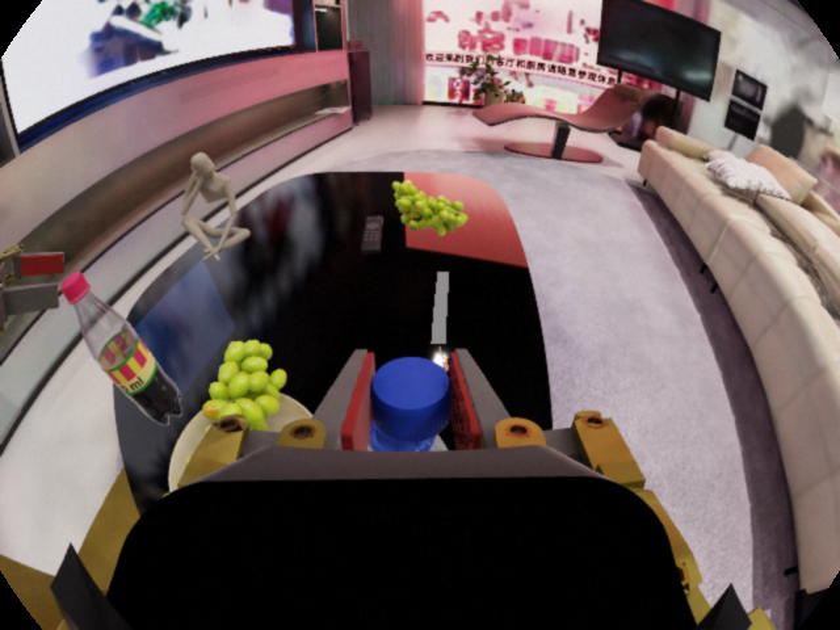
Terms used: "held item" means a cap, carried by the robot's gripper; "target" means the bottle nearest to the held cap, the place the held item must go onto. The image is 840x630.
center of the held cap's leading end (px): [411, 410]
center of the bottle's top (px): [399, 413]
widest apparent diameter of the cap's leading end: 79 px
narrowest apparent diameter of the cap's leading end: 58 px
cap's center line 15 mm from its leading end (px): [410, 383]
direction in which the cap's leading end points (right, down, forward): [0.00, 0.84, 0.54]
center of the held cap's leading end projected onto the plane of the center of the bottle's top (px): [412, 423]

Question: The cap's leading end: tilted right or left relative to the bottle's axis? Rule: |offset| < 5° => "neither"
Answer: neither

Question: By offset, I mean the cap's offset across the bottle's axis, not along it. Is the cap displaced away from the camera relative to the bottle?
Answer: No

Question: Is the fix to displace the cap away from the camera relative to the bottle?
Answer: Yes

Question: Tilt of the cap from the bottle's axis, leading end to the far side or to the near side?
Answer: near side
